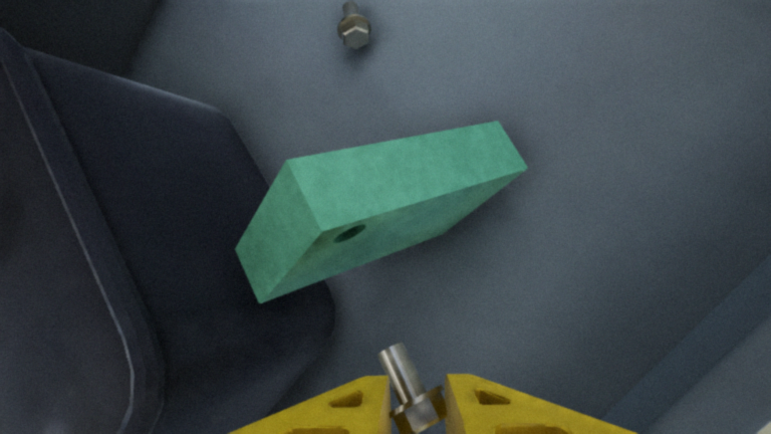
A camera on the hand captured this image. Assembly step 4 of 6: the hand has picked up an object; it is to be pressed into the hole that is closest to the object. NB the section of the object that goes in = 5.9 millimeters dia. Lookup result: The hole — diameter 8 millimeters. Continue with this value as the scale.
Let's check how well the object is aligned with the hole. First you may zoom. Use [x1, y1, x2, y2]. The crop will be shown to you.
[260, 154, 540, 434]
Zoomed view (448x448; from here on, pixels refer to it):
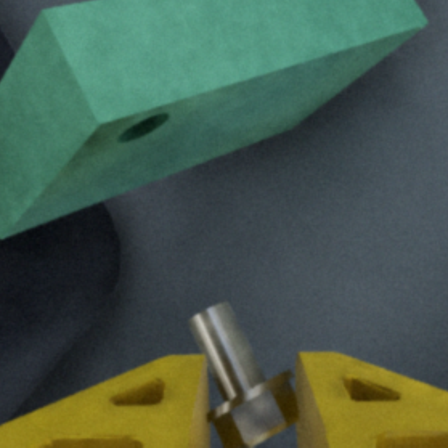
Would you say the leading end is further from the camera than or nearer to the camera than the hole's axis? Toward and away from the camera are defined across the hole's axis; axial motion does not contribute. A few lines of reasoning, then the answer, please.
Leading end at (207, 312), hole at (143, 128)
Gap along the axis ≈ 25.3 mm
Pushed straight in, it lands at (123, 144)
Its miss has a component of 5.1 px further from the camera
Scale that way ≈ 1.7 px/mm
Offset = 5.1 / 1.7 = 3.0 mm
Final answer: Further
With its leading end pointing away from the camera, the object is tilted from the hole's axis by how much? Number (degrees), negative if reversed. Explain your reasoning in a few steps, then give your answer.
Leading end at (207, 312)
10 mm back along its center line: (242, 384)
If it were straight, that would be at (243, 383)
The difference has a component of 1.2 px nearer to the camera
At about 0.88 px/mm, that's 1.2 / 0.88 = 1.4 mm
Its tail end leans asin(1.4 / 10) = 8° that way, so its leading end points further from the camera
Final answer: 8
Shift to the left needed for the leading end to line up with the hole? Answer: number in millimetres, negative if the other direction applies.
-3.5
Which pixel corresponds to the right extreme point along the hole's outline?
(170, 114)
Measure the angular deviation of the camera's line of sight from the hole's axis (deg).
76°
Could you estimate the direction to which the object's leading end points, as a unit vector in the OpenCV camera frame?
[-0.44, -0.82, 0.36]
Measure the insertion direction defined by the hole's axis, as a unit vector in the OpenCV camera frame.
[-0.46, -0.86, 0.23]
